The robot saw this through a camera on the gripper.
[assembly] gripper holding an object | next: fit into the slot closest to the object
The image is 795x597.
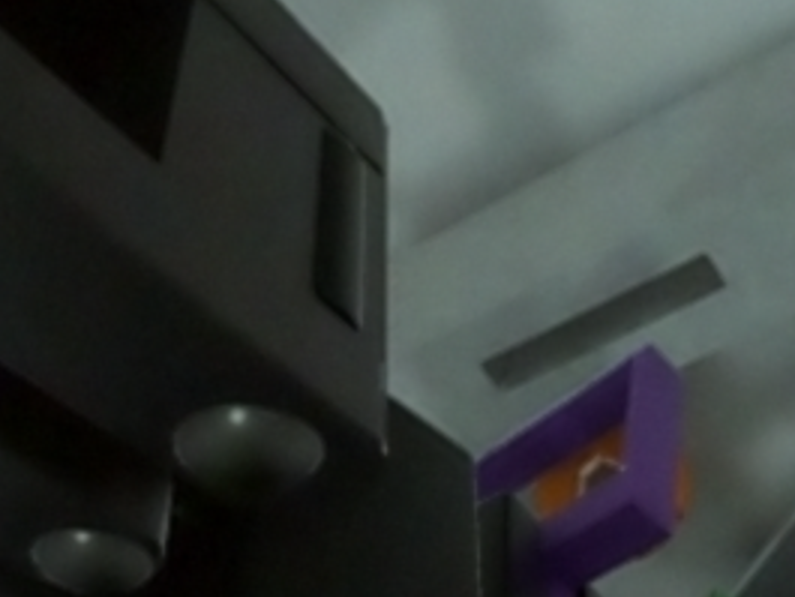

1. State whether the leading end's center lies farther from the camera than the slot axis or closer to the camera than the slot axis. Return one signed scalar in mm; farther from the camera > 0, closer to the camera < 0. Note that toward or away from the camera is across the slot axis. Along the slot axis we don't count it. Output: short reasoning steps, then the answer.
Leading end at (535, 435), slot at (599, 326)
Gap along the axis ≈ 44.4 mm
Pushed straight in, it lands at (570, 248)
Its miss has a component of 72.3 px closer to the camera
Scale that way ≈ 5.71 px/mm
Offset = 72.3 / 5.71 = 12.7 mm
=> -12.7

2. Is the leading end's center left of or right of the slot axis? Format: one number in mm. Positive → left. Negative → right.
6.0

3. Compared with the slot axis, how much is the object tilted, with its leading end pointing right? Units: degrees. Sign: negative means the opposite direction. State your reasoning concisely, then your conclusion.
Leading end at (535, 435)
10 mm back along its center line: (522, 493)
If it were straight, that would be at (524, 491)
The difference has a component of 1.7 px left
At about 9.16 px/mm, that's 1.7 / 9.16 = 0.2 mm
Its rear end leans asin(0.2 / 10) = 1° that way, so its leading end points right
=> 1

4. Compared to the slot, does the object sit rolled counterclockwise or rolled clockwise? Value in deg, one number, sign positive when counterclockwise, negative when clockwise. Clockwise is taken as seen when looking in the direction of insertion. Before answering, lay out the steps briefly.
Across its leading end, its midline runs from (520, 422) to (550, 448)
Matched to the slot, that would run from (523, 420) to (547, 450)
So it's rolled about 11° counterclockwise
=> 11
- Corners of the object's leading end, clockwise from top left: (408, 497), (650, 333), (680, 362), (437, 521)
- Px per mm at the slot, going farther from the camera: 5.5
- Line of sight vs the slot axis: 33 deg
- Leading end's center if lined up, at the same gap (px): (572, 523)
